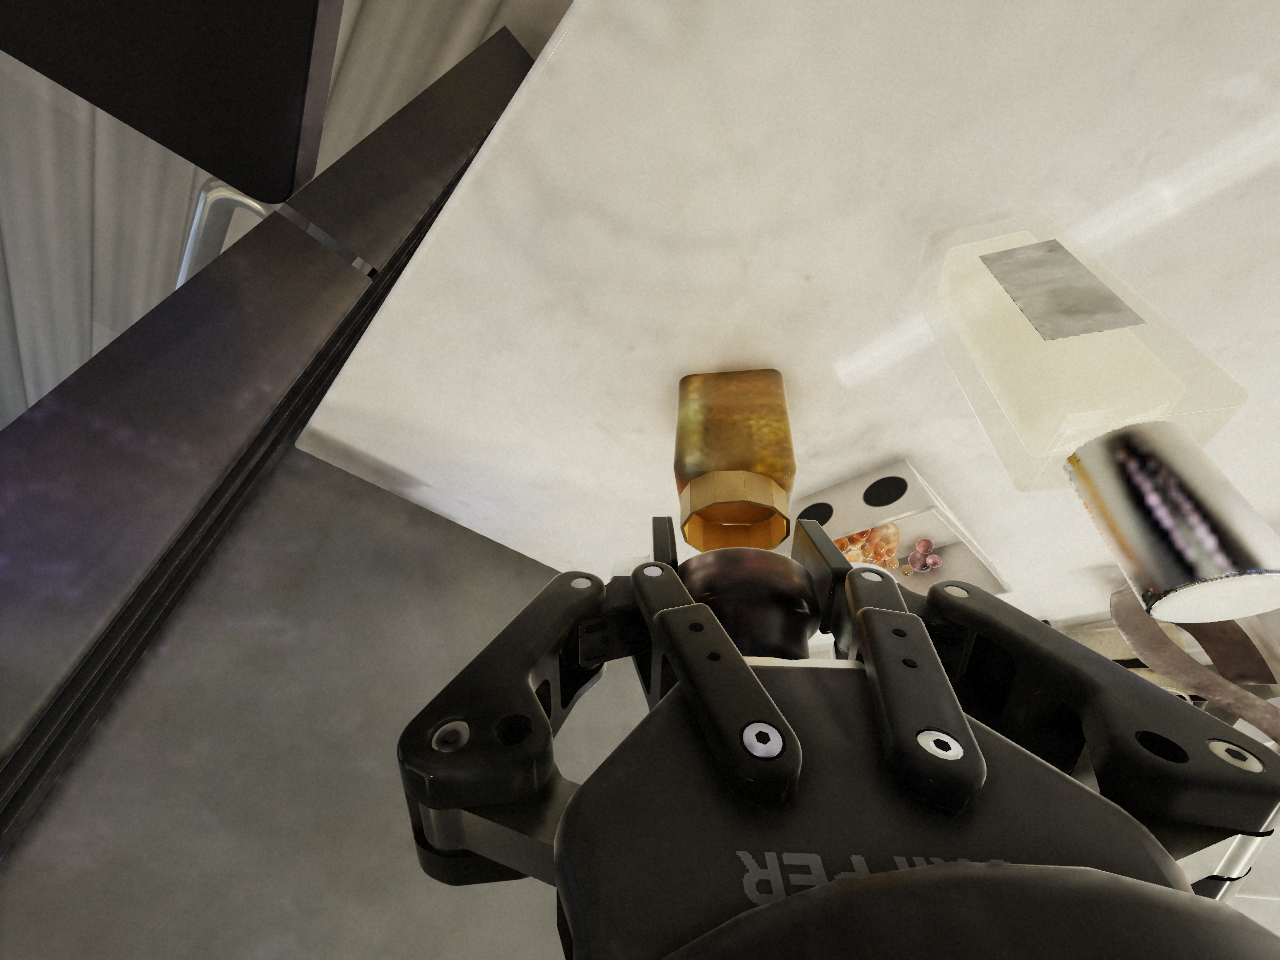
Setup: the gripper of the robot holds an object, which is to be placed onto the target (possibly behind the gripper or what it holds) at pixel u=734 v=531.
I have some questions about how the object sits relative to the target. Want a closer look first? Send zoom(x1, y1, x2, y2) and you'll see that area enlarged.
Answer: zoom(550, 420, 840, 710)
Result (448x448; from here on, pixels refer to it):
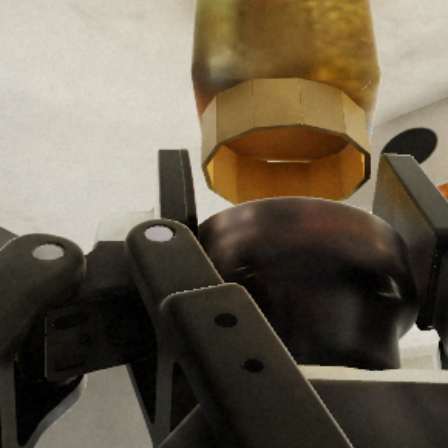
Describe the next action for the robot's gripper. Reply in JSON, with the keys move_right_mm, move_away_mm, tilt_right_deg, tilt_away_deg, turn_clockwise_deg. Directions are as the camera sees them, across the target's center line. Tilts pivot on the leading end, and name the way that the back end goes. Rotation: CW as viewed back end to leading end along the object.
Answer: {"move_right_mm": -0.1, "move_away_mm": 3.0, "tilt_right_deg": 0, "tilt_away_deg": 8, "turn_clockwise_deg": 0}
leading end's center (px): (291, 254)
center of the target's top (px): (285, 172)
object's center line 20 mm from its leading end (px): (297, 344)
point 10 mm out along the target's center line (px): (288, 210)
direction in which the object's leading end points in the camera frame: [0.09, -0.70, 0.71]
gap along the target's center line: 22.0 mm
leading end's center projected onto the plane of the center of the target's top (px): (285, 165)
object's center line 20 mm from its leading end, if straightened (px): (297, 350)
